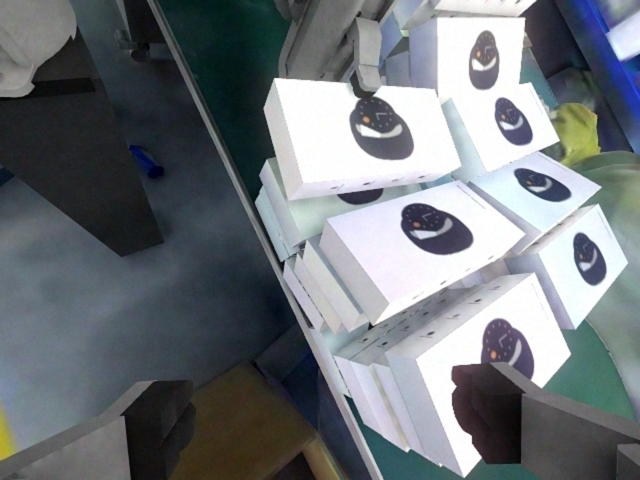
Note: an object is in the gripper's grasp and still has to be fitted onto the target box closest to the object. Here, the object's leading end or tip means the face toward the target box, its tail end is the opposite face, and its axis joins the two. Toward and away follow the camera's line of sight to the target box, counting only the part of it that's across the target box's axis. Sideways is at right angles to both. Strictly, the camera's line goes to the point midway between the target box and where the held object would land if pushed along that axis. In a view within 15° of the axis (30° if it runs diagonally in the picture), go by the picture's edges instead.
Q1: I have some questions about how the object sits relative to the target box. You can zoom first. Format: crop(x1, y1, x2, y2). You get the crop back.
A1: crop(200, 0, 530, 330)
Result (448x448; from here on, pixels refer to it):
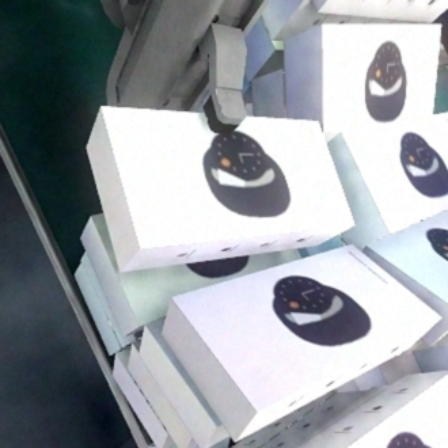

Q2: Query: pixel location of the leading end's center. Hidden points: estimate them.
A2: (215, 202)

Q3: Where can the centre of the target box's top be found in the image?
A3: (210, 241)

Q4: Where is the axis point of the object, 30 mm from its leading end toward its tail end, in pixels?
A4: (241, 177)

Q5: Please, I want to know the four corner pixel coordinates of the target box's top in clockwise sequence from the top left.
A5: (90, 215), (264, 176), (303, 262), (139, 327)

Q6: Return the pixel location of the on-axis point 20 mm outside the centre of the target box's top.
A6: (225, 229)

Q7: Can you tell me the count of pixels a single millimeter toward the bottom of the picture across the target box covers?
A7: 1.4

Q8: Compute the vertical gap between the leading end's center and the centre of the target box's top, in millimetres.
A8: 28 mm

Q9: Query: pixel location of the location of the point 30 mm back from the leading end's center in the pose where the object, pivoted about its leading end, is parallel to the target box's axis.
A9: (241, 177)

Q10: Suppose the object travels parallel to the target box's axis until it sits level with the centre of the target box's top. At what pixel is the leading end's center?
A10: (195, 221)

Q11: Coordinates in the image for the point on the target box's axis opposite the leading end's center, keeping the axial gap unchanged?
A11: (231, 224)

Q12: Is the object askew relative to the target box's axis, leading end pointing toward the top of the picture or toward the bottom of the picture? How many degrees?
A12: 0°

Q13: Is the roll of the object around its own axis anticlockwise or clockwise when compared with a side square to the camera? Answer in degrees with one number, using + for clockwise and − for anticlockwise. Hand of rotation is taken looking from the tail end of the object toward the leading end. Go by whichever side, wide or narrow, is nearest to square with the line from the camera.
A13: 32

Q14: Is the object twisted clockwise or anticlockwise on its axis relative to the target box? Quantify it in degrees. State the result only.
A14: clockwise, 9°

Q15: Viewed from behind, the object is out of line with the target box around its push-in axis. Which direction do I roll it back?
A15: Counterclockwise
